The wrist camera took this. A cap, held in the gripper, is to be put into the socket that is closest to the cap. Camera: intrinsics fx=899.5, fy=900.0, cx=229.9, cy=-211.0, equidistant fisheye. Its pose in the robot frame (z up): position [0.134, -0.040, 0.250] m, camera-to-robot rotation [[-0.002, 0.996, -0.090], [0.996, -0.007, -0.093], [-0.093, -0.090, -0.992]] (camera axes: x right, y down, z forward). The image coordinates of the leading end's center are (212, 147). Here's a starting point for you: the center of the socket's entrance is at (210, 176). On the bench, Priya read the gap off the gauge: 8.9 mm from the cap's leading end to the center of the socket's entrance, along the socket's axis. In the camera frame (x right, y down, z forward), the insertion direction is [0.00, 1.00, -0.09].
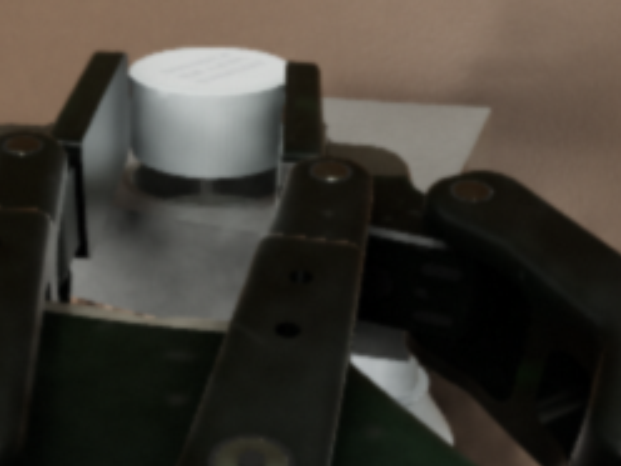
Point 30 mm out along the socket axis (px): (209, 29)
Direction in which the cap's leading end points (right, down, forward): [0.00, 1.00, -0.03]
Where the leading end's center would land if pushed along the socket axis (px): (212, 191)
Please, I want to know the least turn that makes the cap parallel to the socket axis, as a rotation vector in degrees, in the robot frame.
[0, -4, 1]
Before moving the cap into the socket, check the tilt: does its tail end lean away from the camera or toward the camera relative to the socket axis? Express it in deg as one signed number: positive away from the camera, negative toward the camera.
-4
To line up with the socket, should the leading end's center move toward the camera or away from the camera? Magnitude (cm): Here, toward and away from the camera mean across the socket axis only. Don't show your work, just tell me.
Away, 0.8 cm
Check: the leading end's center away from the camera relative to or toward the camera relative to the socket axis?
Toward
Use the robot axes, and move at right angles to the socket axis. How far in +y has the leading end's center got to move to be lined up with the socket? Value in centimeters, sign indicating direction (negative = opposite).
-0.1
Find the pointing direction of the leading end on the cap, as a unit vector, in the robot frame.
[1.00, -0.01, -0.06]
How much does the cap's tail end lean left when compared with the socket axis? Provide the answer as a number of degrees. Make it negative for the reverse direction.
0
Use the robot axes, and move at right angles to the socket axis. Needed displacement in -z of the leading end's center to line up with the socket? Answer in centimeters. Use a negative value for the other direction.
0.8
